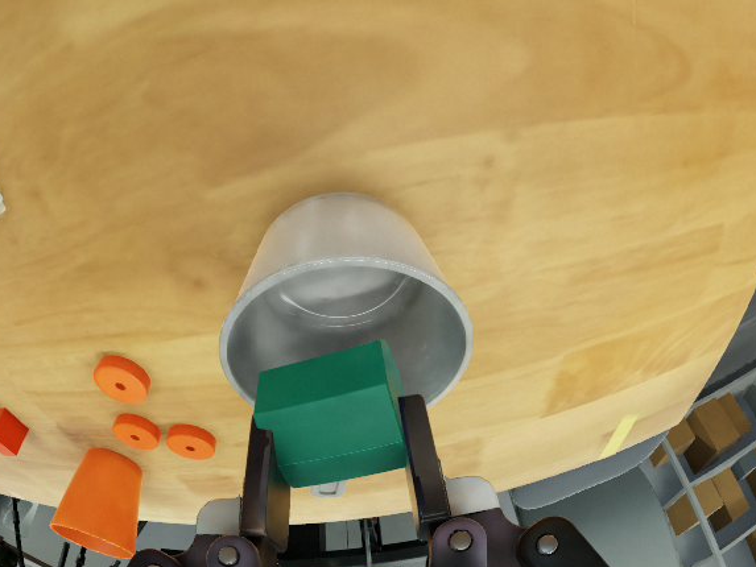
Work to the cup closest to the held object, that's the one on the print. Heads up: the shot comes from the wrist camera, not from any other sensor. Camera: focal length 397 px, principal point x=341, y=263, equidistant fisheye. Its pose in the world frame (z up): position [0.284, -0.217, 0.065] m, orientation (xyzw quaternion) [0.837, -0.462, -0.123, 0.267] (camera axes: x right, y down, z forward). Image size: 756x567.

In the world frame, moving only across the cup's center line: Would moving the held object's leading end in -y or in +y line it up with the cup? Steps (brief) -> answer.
Move right ≈ 3.3 mm, along [0.58, -0.82, 0.00]
Move away from the camera ≈ 0.1 mm, along [-0.82, -0.58, 0.00]
y: 3.3 × -0.82 + 0.1 × -0.58 = -2.8 mm
Answer: -y
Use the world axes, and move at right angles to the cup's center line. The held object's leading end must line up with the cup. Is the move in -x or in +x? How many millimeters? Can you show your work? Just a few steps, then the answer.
Move right ≈ 3.3 mm, along [0.58, -0.82, 0.00]
Move away from the camera ≈ 0.1 mm, along [-0.82, -0.58, 0.00]
x: 3.3 × 0.58 + 0.1 × -0.82 = 1.8 mm
Answer: 1.8 mm +x
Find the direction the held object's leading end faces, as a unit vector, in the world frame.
[-0.01, 0.00, -1.00]
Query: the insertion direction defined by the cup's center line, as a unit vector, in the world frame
[0.00, 0.00, -1.00]
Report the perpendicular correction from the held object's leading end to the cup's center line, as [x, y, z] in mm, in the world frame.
[1.8, -2.8, 0.0]
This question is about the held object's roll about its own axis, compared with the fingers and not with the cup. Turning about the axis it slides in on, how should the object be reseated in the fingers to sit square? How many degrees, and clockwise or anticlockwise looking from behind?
13 degrees clockwise
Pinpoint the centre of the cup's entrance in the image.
x=347, y=366
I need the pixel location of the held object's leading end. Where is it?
x=338, y=369
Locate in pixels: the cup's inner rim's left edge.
x=229, y=370
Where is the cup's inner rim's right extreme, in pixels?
x=464, y=356
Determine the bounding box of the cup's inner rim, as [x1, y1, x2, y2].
[227, 267, 465, 429]
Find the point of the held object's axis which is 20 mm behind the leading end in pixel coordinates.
x=340, y=418
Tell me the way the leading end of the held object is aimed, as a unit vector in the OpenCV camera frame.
[-0.05, -0.55, 0.83]
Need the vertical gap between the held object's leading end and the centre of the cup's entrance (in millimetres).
1.2
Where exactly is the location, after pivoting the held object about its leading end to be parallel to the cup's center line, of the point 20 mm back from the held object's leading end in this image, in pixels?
x=340, y=418
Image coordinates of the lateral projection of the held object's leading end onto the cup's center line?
x=348, y=368
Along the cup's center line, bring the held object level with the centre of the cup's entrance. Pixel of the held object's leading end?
x=337, y=366
